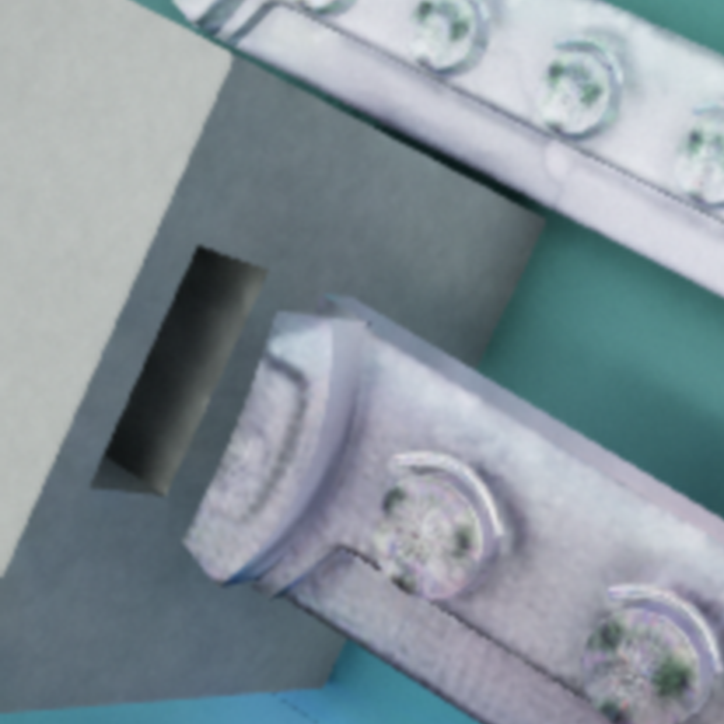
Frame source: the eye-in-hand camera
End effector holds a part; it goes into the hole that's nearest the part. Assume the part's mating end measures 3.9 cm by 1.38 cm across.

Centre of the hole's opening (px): (181, 376)
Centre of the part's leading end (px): (264, 426)
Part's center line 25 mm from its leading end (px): (417, 521)
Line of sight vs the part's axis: 59°
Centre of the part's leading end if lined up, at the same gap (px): (342, 475)
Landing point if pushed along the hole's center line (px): (90, 319)
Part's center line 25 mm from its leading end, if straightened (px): (406, 514)
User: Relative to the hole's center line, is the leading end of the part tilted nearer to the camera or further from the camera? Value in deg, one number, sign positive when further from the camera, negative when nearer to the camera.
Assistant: -8
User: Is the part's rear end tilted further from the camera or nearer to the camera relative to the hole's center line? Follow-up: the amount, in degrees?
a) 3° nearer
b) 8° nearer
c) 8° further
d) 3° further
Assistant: c
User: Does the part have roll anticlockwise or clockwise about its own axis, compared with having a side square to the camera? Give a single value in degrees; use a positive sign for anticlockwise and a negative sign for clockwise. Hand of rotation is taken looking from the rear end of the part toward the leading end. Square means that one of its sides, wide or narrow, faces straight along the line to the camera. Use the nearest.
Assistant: 22
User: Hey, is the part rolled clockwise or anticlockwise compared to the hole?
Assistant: Anticlockwise
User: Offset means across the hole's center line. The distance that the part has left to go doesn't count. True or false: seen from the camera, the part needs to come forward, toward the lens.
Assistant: False
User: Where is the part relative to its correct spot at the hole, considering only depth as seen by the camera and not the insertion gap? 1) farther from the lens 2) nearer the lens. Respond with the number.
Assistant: 2
